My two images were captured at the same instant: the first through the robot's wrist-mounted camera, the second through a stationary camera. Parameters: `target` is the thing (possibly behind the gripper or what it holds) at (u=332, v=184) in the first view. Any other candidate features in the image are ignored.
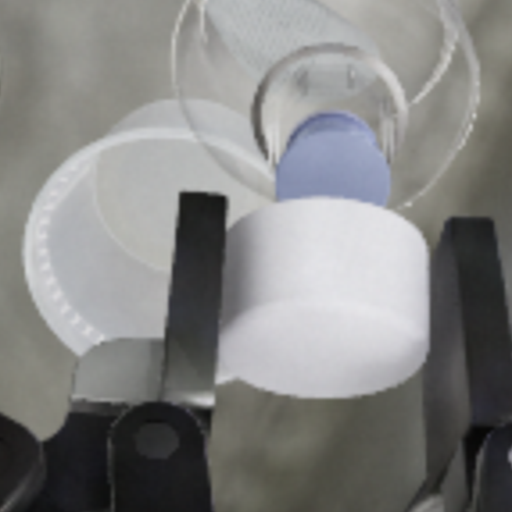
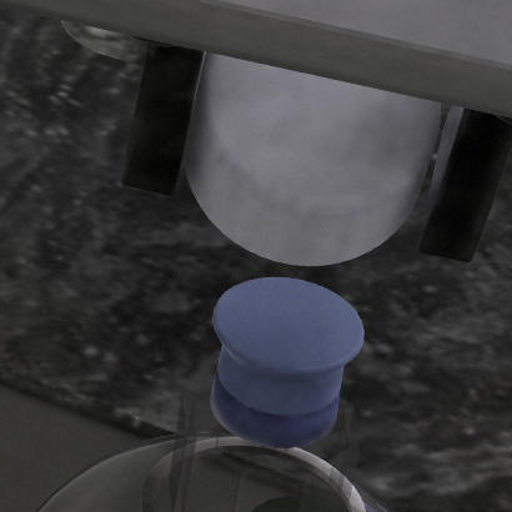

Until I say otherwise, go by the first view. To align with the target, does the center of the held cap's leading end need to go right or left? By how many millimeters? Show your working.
Leading end at (323, 254), target at (332, 184)
Gap along the axis ≈ 27.3 mm
Pushed straight on, it lands at (321, 183)
Its miss has a component of 11.3 px left
Scale that way ≈ 5.68 px/mm
Offset = 11.3 / 5.68 = 2.0 mm
Answer: 2.0 mm right

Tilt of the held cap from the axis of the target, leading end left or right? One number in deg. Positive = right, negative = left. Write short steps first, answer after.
Leading end at (323, 254)
10 mm back along its center line: (321, 311)
If it were straight, that would be at (323, 286)
The difference has a component of 3.0 px left
At about 6.81 px/mm, that's 3.0 / 6.81 = 0.4 mm
Its tail end leans asin(0.4 / 10) = 2° that way, so its leading end points right
Answer: 2

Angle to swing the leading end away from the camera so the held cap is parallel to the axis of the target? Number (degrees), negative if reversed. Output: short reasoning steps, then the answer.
If it were straight, the held cap would be seen about 28° from end-on
It's seen about 59° from end-on
Its tail end leans 59 - 28 = 31° away from the camera, so its leading end points toward the camera
Answer: 31

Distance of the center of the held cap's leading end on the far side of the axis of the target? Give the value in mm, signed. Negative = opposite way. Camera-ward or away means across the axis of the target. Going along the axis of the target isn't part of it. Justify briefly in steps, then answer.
The first view: leading end at (323, 254), target at (332, 184)
The second view: leading end at (304, 154), target at (289, 321)
Let g be the gap along the axis, d the offset away from the first view's camera, and s the offset to the right in the first view
s ≈ -2.0 mm
In the first view it looks 10.8 mm out along the axis: 0.41 g + 0.91 d + 0.01 s = 10.8
In the second view it looks 21.9 mm out along the axis: 0.8 g - 0.59 d + 0.1 s = 21.9
Solving: g = 27.3 mm, d = -0.4 mm
Answer: -0.4

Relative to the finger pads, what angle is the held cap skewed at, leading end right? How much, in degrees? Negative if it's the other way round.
0
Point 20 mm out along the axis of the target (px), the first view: (335, 235)
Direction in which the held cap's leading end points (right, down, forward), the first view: [0.05, -0.83, 0.55]
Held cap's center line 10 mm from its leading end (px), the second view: (313, 122)
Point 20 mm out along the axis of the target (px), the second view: (311, 202)
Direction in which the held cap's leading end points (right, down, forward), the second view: [-0.14, 0.35, 0.93]
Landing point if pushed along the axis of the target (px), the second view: (274, 318)
